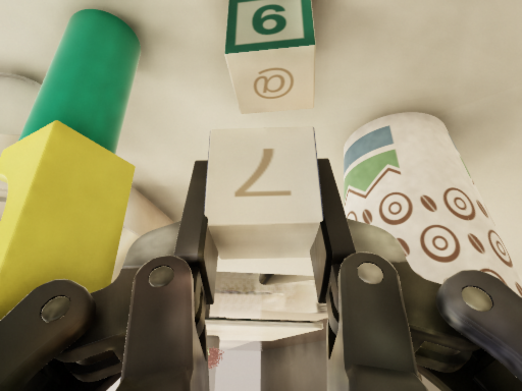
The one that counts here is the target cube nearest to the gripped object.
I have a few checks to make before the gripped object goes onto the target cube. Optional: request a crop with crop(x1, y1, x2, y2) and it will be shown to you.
crop(110, 0, 400, 290)
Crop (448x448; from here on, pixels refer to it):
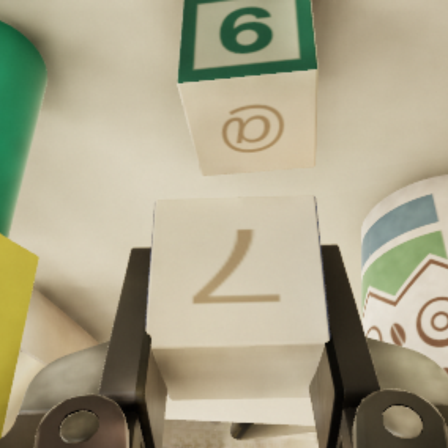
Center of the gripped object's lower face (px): (236, 241)
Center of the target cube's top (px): (252, 129)
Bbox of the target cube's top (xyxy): [175, 67, 319, 178]
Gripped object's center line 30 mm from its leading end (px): (239, 376)
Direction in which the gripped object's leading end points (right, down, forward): [-0.01, -0.89, 0.46]
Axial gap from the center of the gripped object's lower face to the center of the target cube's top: 30 mm
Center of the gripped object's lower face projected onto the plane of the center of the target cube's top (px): (237, 135)
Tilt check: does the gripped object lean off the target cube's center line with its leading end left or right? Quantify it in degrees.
Left, 1°
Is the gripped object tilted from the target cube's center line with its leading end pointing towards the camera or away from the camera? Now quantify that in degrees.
0°
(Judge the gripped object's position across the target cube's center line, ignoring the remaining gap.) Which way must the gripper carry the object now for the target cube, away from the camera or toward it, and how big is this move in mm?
Toward the camera, 2 mm.
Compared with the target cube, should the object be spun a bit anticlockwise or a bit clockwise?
anticlockwise
